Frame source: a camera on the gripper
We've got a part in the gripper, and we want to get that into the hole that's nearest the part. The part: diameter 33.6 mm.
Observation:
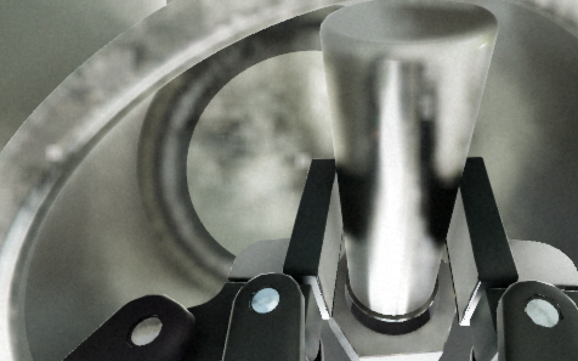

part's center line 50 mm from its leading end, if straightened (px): (398,182)
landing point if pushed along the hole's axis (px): (391,284)
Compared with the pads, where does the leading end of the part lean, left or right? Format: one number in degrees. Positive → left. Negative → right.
1
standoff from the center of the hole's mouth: 4.2 mm
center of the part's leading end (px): (391,279)
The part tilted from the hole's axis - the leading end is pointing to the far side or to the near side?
near side
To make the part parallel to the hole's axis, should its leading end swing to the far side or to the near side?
far side
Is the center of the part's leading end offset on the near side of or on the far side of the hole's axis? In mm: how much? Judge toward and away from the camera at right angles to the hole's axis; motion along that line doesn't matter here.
far side, 1.5 mm
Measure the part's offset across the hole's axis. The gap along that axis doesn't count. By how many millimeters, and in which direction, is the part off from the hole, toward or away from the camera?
1.5 mm away from the camera
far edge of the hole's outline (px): (394,248)
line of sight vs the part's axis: 33°
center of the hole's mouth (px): (391,288)
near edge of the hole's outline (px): (388,335)
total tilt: 6°
